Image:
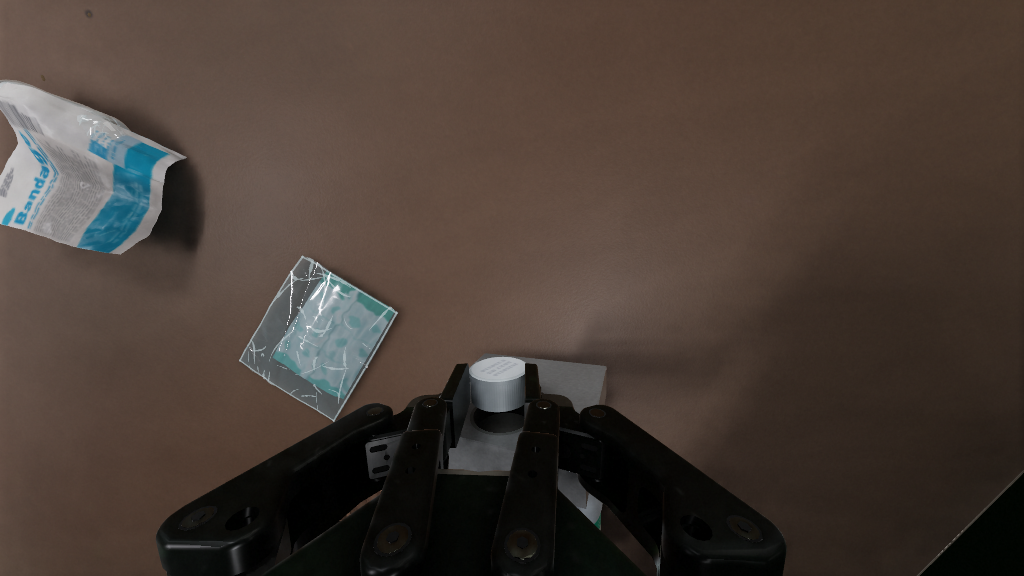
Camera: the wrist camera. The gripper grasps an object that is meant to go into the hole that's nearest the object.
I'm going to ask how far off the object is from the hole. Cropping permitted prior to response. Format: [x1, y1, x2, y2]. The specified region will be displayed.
[430, 320, 550, 440]
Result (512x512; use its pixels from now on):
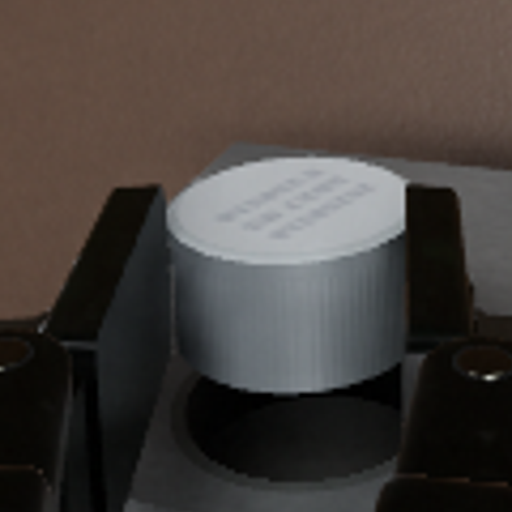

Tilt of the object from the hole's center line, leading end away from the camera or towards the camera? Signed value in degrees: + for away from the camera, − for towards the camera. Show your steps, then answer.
If it were straight, the object would be seen about 60° from end-on
It's seen about 62° from end-on
Its tail end leans 62 - 60 = 2° away from the camera, so its leading end points towards the camera
So: -2

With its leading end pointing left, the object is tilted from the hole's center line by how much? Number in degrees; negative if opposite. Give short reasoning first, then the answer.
Leading end at [300, 325]
10 mm back along its center line: [296, 247]
If it were straight, that would be at [295, 248]
The difference has a component of 1.3 px right
At about 8.42 px/mm, that's 1.3 / 8.42 = 0.2 mm
Its tail end leans asin(0.2 / 10) = 1° that way, so its leading end points left
So: 1
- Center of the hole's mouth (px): [311, 399]
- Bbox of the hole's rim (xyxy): [184, 331, 437, 481]
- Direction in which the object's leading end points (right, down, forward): [0.04, 0.99, 0.16]
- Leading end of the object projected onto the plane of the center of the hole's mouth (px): [306, 401]
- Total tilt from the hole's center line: 2°
